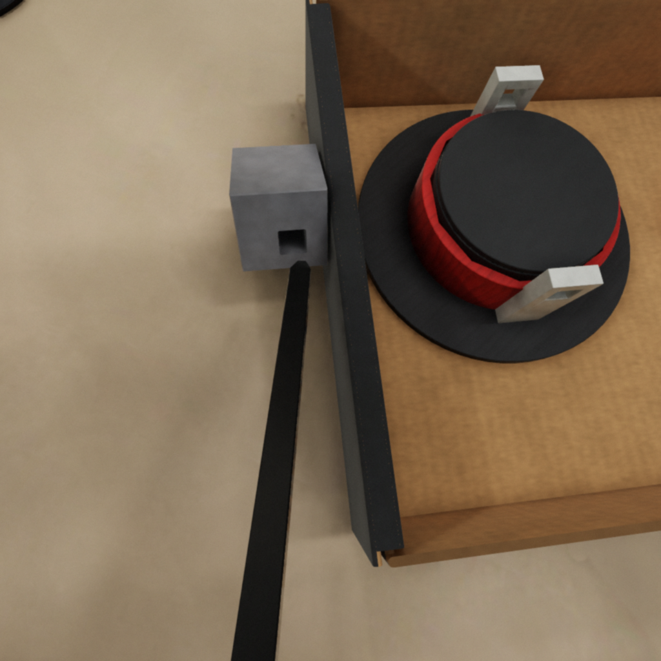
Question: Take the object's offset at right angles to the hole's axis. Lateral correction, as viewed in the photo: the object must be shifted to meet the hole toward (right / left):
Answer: Left

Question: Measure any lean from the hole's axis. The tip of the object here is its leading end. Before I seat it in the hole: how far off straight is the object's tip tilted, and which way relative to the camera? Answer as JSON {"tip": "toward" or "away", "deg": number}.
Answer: {"tip": "away", "deg": 2}

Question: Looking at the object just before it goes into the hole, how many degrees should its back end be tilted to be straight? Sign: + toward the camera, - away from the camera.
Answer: -2°

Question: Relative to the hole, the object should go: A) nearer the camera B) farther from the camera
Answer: B

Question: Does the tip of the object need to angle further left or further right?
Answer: Further left

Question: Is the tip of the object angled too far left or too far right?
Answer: Too far right

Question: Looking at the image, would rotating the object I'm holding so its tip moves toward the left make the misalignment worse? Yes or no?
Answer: No
